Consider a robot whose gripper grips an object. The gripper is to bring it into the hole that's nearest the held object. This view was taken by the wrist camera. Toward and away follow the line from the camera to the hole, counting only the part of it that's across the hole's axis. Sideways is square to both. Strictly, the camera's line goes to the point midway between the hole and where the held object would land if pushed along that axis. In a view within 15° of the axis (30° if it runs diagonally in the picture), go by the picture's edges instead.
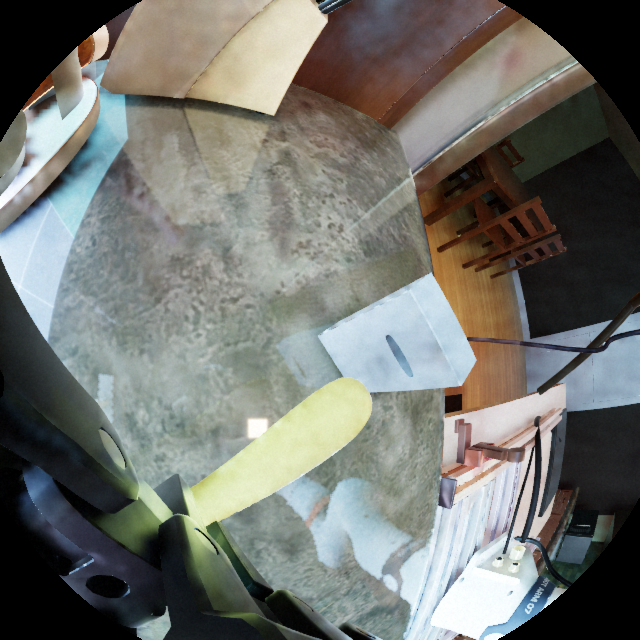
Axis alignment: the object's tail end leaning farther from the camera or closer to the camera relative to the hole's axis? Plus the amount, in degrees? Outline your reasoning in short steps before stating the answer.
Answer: If it were straight, the object would be seen about 62° from end-on
It's seen about 59° from end-on
Its tail end leans 62 - 59 = 3° closer to the camera, so its leading end points farther from the camera
Answer: Closer, 3°
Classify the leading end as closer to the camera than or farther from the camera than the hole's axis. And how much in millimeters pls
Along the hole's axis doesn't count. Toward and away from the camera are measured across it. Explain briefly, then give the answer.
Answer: Leading end at x=366, y=389, hole at x=399, y=356
Gap along the axis ≈ 26.0 mm
Pushed straight in, it lands at x=404, y=352
Its miss has a component of 6.6 px closer to the camera
Scale that way ≈ 1.44 px/mm
Offset = 6.6 / 1.44 = 4.6 mm
Answer: Closer, 4.6 mm
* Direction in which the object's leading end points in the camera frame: [0.73, -0.44, 0.53]
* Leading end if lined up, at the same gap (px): x=362, y=392
